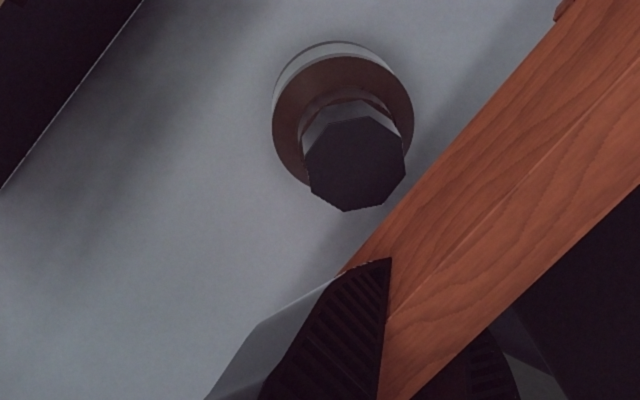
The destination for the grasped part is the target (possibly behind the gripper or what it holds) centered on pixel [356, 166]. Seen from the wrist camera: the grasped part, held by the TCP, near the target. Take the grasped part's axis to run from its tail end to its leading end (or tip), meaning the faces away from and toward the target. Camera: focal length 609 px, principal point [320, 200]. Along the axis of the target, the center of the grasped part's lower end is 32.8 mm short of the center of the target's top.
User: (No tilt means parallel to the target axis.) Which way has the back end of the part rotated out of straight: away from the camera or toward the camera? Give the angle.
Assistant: Away from the camera, 10°

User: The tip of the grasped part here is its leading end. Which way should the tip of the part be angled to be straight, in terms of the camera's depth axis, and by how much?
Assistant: Away from the camera, 10°
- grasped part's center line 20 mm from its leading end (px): [381, 289]
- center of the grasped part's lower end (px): [364, 238]
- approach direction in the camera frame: [-0.07, -0.42, 0.90]
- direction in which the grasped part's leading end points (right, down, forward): [-0.14, -0.55, 0.82]

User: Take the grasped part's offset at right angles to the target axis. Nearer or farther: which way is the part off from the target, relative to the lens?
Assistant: Farther

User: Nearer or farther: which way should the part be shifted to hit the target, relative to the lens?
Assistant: Nearer

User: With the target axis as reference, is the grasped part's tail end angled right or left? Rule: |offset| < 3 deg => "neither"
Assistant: neither
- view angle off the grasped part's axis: 39 deg
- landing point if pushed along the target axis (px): [350, 187]
